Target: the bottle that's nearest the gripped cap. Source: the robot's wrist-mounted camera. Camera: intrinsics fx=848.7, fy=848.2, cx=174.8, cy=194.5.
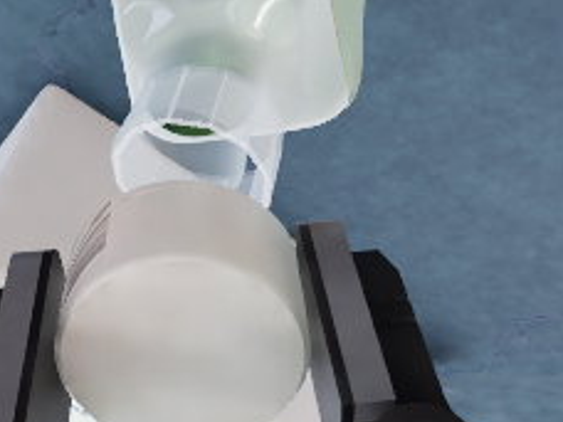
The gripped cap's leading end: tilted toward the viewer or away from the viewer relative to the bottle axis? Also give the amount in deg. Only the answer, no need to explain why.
Away, 19 degrees
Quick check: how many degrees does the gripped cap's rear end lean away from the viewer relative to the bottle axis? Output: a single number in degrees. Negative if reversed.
-19
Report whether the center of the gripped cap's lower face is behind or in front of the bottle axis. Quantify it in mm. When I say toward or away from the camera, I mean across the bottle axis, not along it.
In front, 10 mm
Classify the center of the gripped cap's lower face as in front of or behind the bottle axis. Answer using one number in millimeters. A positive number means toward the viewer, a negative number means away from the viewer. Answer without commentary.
10
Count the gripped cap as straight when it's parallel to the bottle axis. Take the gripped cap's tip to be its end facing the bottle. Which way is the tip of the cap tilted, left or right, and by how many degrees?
Left, 9 degrees
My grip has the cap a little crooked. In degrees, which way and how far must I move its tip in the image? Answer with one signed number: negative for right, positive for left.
-9°
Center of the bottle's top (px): (190, 180)
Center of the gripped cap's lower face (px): (183, 281)
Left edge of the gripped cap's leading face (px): (69, 256)
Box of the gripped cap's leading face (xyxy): [67, 180, 299, 369]
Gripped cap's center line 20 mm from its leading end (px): (182, 361)
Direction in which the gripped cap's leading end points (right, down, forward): [0.02, -0.50, 0.87]
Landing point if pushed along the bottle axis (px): (221, 151)
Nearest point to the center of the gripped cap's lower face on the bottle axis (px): (150, 307)
